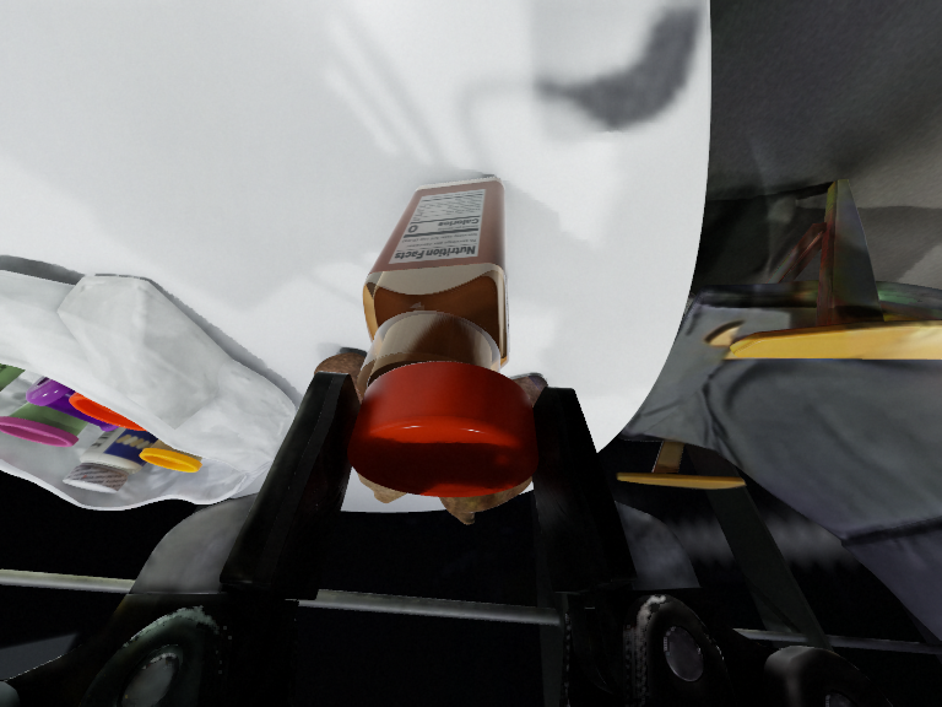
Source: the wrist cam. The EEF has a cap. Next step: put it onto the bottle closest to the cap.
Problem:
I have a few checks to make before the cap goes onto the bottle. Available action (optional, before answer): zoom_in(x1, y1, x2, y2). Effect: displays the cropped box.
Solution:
zoom_in(240, 240, 550, 550)
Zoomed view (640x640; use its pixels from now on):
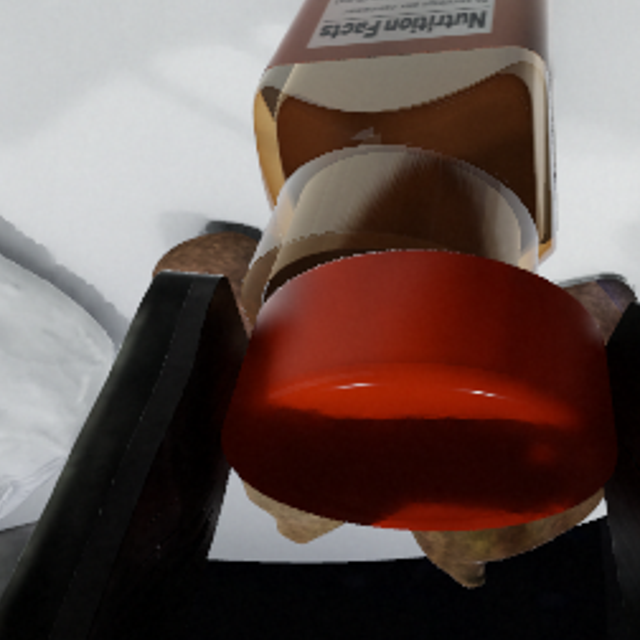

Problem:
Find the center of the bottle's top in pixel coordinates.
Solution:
(390, 329)

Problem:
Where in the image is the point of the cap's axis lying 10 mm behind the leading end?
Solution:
(427, 434)

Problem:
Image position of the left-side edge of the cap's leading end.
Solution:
(254, 342)

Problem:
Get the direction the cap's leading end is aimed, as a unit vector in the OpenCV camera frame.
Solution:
[0.01, -0.74, 0.67]

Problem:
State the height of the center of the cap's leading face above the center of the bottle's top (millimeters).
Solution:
2.8

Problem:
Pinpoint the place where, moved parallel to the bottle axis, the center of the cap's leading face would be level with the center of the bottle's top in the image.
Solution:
(434, 340)

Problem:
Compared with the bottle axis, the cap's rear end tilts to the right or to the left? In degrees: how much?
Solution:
3° right

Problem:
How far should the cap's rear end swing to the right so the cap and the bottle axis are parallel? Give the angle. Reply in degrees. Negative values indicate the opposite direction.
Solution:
-3

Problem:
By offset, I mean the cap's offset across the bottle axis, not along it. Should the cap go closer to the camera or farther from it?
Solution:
Closer

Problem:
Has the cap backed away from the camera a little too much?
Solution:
Yes

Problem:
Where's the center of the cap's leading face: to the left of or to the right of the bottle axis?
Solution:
right

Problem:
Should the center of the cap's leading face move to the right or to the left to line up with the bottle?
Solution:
left
